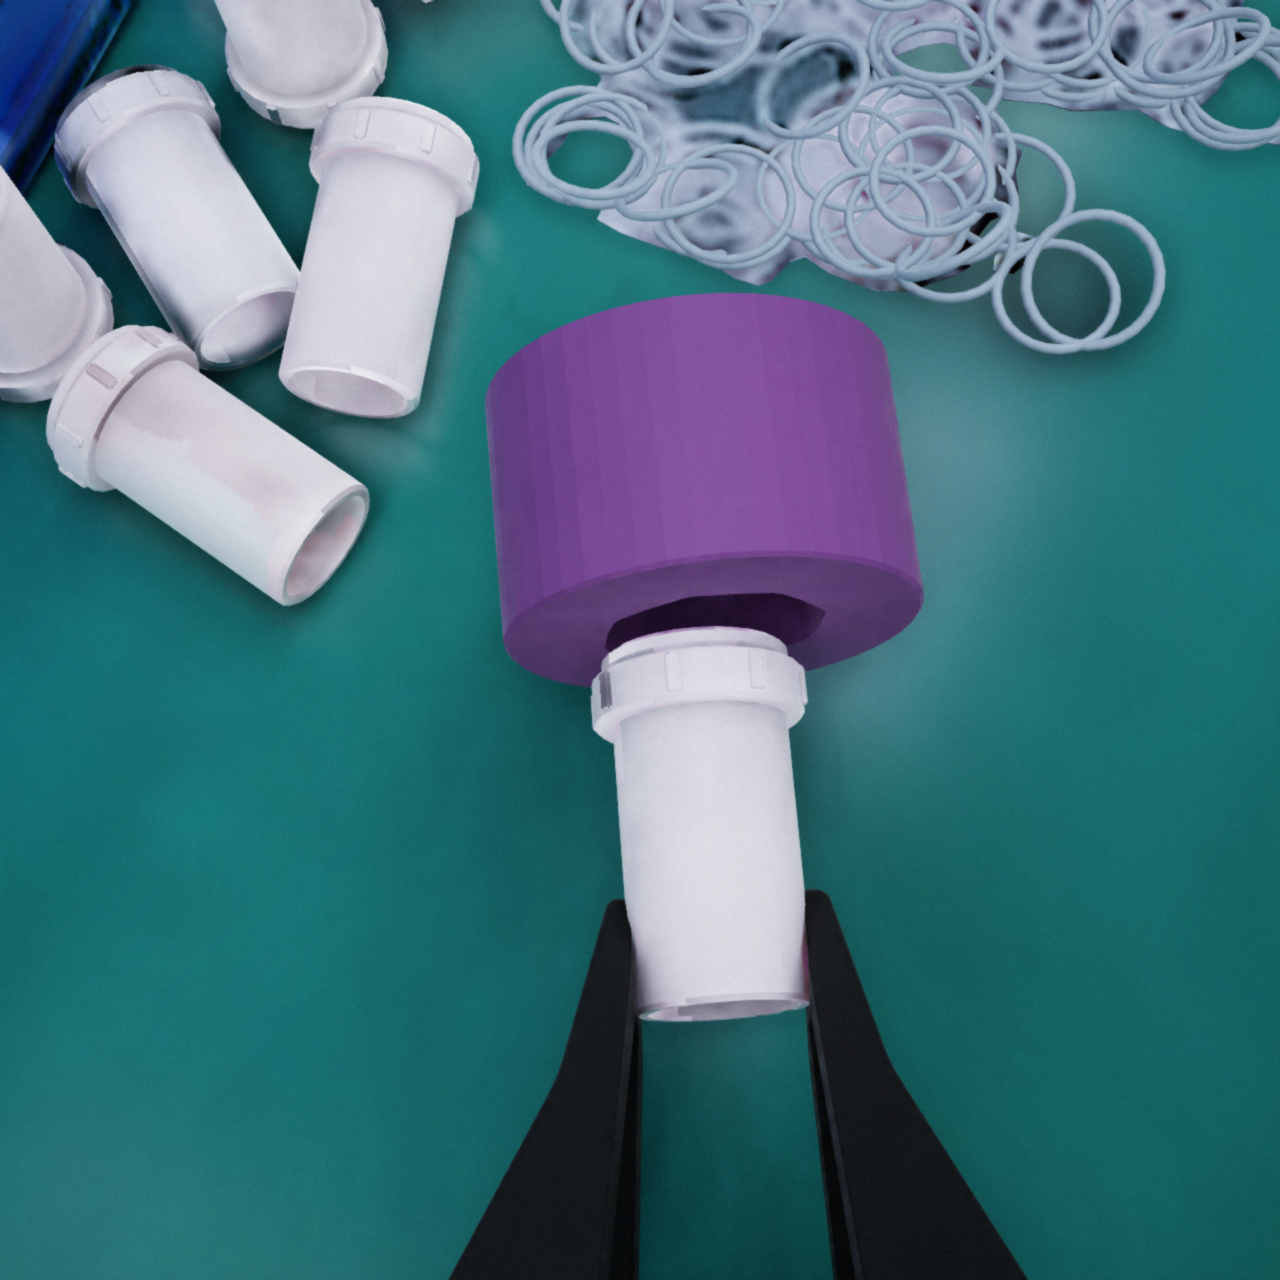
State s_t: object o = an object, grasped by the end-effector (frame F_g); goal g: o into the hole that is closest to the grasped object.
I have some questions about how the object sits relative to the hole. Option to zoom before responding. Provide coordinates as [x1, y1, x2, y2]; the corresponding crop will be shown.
[420, 460, 1060, 1100]
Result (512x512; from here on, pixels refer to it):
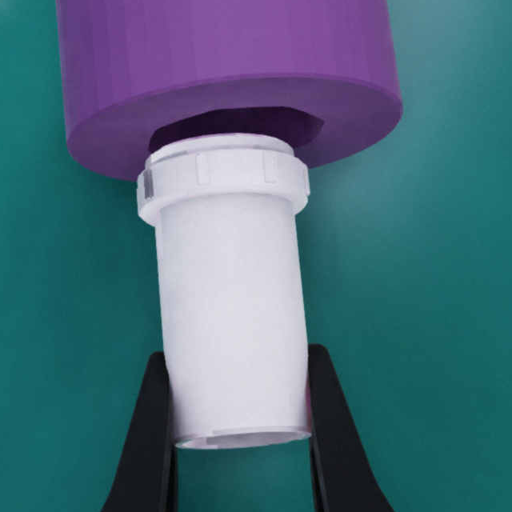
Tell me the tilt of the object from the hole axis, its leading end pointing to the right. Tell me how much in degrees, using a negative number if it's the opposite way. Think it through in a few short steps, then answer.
Leading end at (219, 155)
50 mm back along its center line: (243, 437)
If it were straight, that would be at (250, 437)
The difference has a component of 6.8 px to the left
At about 5.94 px/mm, that's 6.8 / 5.94 = 1.1 mm
Its tail end leans asin(1.1 / 50) = 1° that way, so its leading end points to the right
Final answer: 1
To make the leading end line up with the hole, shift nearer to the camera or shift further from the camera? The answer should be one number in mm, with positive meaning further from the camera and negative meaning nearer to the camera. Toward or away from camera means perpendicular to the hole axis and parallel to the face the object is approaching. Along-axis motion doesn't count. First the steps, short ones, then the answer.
Leading end at (219, 155), hole at (235, 136)
Gap along the axis ≈ 1.9 mm
Pushed straight in, it lands at (218, 145)
Its miss has a component of 6.8 px further from the camera
Scale that way ≈ 1.7 px/mm
Offset = 6.8 / 1.7 = 4.0 mm
Final answer: -4.0
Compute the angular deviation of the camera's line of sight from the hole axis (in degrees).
72°
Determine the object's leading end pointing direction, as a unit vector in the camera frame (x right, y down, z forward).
[-0.07, -0.95, 0.31]
